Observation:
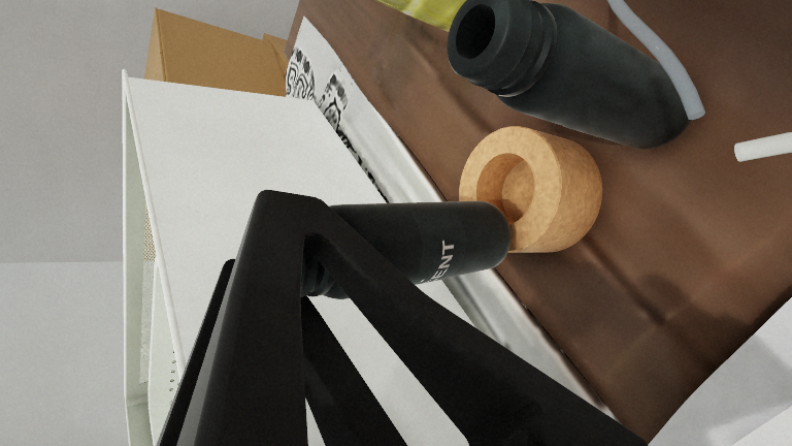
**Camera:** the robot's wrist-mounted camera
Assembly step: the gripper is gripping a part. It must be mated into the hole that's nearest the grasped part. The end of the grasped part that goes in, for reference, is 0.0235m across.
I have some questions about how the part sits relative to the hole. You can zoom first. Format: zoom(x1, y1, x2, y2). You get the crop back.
zoom(340, 110, 600, 370)
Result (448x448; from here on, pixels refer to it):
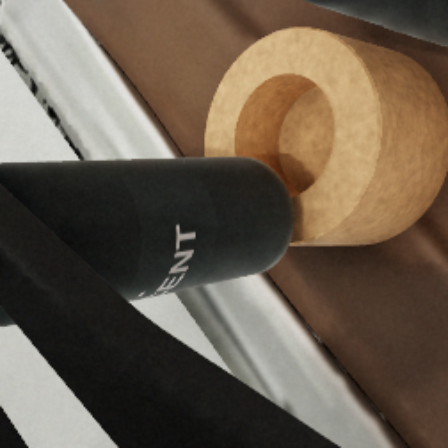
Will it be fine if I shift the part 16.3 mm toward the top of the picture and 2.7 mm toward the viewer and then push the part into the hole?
No. Swing the part's back end 4.6° toward the top of the picture and 6.2° away from the viewer, pivoting on its leading end. Then make that move, and push it straight in.
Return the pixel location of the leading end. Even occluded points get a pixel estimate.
(246, 215)
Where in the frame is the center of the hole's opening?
(281, 136)
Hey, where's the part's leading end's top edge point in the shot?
(249, 156)
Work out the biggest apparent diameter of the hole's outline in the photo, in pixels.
126 px
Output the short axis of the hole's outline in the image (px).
99 px
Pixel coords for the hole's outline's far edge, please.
(234, 135)
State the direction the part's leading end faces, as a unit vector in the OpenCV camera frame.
[0.73, -0.05, 0.68]
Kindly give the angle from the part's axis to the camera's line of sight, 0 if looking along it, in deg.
36.0°
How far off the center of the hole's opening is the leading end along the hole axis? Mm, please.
5.0 mm
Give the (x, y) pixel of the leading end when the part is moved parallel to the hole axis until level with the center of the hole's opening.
(263, 215)
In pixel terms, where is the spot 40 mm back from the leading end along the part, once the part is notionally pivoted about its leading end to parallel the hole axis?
(85, 209)
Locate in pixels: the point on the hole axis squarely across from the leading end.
(264, 134)
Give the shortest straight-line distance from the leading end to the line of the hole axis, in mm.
16.5 mm
